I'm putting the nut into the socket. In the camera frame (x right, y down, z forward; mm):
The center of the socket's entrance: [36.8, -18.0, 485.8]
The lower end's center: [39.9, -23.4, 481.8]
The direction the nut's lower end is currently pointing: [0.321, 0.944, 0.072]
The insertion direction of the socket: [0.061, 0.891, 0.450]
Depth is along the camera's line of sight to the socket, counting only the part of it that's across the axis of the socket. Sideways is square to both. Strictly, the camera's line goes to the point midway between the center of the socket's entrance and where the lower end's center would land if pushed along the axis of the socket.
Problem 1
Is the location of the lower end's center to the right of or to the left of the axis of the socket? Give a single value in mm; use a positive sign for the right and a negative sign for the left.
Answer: 3.5
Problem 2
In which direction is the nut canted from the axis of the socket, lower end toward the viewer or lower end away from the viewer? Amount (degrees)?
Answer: toward, 21°
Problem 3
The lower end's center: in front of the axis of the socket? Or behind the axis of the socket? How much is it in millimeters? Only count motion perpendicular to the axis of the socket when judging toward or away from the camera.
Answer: in front, 0.9 mm
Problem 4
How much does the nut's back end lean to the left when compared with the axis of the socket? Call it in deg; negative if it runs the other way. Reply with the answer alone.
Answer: 17
